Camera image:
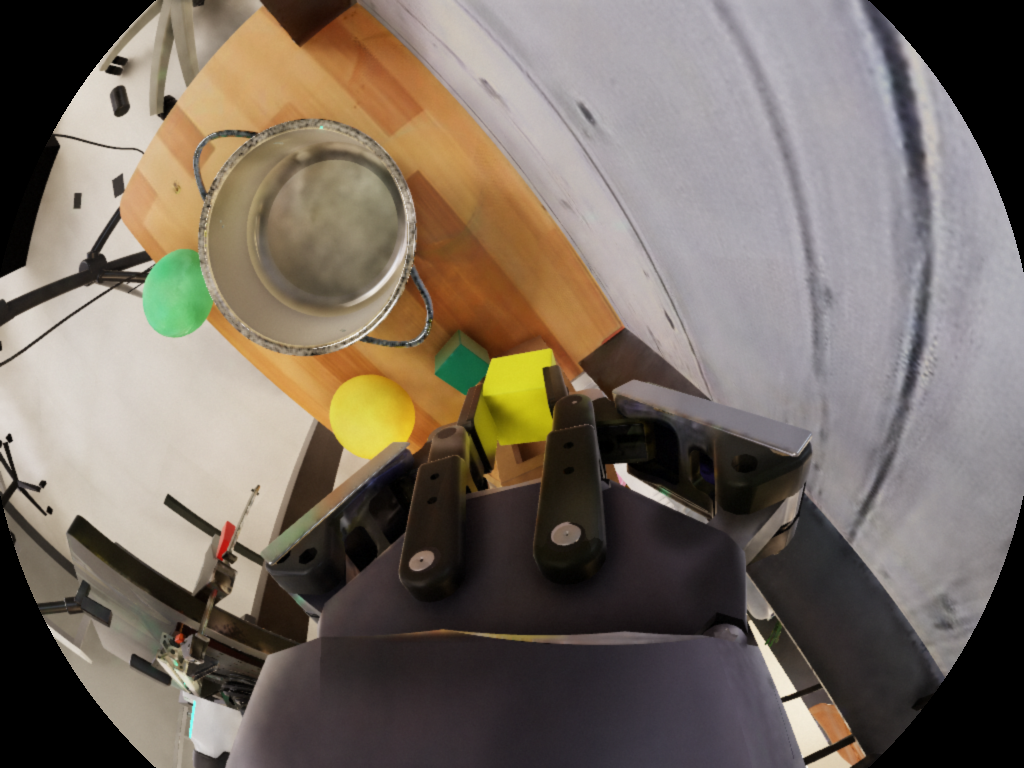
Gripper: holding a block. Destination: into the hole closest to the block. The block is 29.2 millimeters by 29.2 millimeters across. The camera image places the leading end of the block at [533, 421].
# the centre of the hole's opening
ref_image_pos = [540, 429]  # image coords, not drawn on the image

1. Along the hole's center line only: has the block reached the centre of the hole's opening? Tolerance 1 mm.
no
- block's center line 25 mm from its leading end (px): [519, 378]
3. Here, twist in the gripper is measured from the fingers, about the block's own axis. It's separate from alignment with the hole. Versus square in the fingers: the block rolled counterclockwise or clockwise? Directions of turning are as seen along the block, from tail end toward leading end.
clockwise
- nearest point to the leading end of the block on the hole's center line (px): [527, 404]
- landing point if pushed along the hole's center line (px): [546, 446]
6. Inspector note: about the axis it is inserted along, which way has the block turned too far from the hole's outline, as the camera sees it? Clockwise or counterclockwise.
clockwise
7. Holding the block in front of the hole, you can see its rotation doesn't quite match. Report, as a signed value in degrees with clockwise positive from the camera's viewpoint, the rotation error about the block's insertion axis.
+18.2 degrees
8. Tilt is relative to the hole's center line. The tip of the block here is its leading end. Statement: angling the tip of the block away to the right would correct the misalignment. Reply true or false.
true
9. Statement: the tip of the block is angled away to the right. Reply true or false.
false
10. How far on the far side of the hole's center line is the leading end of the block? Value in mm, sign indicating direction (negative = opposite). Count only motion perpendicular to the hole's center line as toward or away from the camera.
-14
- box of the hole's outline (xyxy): [505, 398, 580, 464]
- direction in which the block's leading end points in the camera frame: [0.27, 0.79, 0.55]
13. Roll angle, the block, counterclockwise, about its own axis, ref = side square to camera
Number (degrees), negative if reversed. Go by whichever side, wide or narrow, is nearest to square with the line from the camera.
-16.3
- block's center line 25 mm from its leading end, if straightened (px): [512, 380]
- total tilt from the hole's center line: 7.3 deg
